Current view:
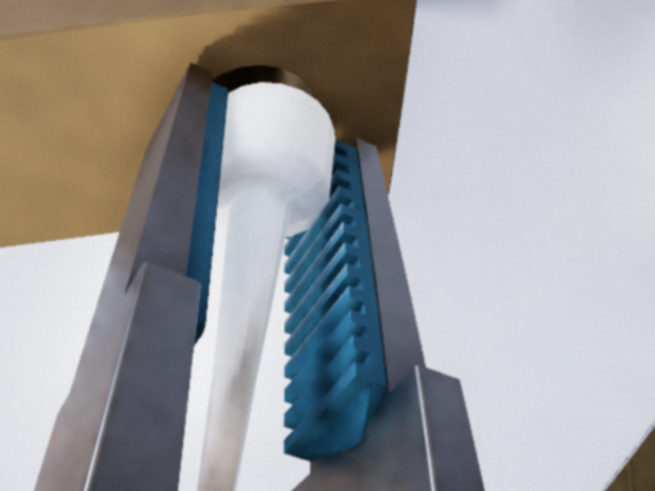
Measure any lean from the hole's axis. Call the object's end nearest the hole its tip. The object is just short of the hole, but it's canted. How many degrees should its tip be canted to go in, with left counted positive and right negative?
+16.8°
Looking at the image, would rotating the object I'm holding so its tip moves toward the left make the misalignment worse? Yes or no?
No
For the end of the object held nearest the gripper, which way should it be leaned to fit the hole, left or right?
right
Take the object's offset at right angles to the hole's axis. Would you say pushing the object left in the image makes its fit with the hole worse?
No
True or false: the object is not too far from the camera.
True
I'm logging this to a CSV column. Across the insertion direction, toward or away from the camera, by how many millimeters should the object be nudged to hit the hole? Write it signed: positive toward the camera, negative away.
-3
